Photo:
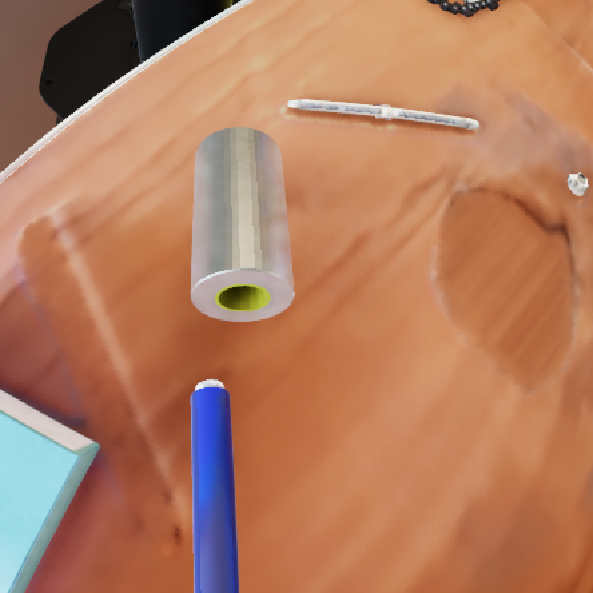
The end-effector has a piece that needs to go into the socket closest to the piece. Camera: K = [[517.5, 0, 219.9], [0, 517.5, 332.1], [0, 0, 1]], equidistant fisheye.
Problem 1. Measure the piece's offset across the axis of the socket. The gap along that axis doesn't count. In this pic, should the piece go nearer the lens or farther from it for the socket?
Farther

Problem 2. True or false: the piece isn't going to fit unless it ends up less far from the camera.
False

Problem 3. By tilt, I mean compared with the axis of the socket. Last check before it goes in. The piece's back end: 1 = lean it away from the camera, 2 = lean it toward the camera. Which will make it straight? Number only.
1

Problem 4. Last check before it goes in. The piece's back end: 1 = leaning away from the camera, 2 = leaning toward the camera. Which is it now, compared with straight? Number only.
2

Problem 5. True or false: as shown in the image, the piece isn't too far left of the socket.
False

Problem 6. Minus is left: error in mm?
-8 mm
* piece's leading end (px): (210, 386)
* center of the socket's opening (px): (242, 298)
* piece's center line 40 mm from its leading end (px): (214, 553)
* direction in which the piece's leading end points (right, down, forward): [-0.03, -0.84, 0.55]
